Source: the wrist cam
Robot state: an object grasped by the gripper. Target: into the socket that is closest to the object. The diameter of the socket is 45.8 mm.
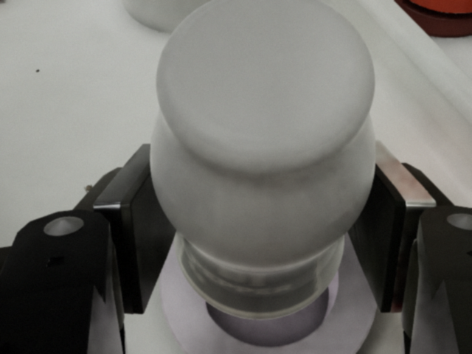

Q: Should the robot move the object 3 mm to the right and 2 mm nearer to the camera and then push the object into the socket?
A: Not yet. Swing the object's rear end 4 degrees further from the camera, pivoting on its bottom. Then make that move, and guide it straight in.
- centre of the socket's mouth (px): (267, 272)
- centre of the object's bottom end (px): (258, 232)
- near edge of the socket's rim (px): (265, 346)
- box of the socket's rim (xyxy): [197, 208, 338, 346]
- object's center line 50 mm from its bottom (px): (261, 138)
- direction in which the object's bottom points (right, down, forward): [0.03, 0.42, 0.91]
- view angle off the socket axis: 16 degrees
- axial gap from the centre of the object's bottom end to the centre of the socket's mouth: 30 mm
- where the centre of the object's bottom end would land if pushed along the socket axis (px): (258, 266)
